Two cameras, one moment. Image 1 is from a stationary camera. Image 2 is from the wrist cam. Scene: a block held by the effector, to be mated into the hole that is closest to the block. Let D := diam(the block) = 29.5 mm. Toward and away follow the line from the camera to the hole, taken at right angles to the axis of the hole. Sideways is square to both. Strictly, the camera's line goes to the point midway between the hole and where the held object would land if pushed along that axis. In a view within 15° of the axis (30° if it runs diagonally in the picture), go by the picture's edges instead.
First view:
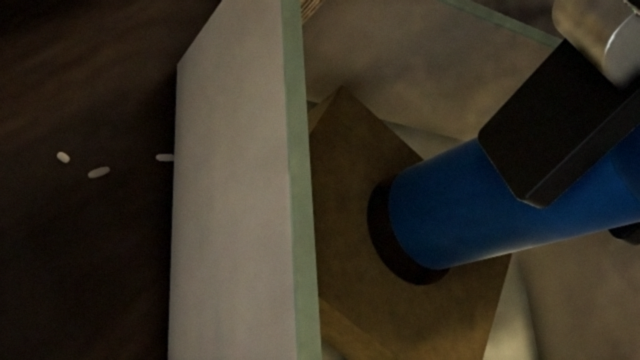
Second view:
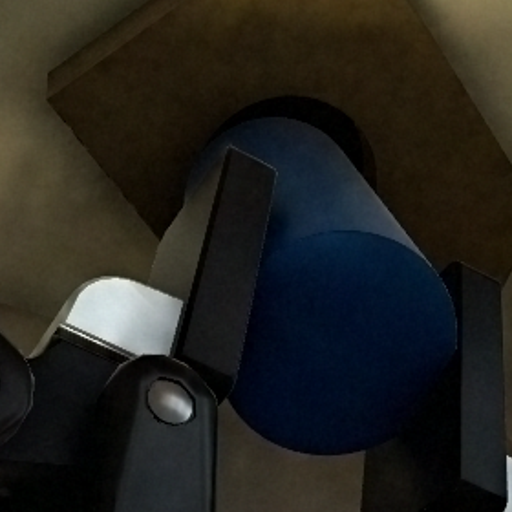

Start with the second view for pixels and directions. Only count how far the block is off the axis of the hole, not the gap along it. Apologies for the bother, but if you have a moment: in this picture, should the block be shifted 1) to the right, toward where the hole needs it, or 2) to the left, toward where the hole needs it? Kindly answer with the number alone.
1
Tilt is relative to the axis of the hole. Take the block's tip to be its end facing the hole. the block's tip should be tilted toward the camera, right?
yes
